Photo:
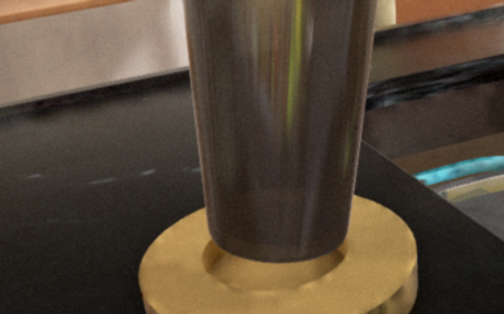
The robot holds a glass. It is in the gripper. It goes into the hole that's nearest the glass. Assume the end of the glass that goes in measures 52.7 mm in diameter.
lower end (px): (277, 230)
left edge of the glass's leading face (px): (209, 232)
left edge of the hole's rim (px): (201, 257)
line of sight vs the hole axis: 59.4 deg
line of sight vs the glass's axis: 62.4 deg
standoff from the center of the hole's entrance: 4.1 mm
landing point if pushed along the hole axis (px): (279, 240)
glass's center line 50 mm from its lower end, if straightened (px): (261, 102)
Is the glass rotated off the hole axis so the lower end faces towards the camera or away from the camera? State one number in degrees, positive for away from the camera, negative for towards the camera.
-1.2
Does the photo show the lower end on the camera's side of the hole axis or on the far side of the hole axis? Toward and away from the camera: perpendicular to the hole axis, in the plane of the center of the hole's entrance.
far side
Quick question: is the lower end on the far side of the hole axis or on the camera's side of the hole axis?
far side
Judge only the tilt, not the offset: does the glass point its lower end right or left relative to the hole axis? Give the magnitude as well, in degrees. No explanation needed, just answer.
left, 7.0 deg
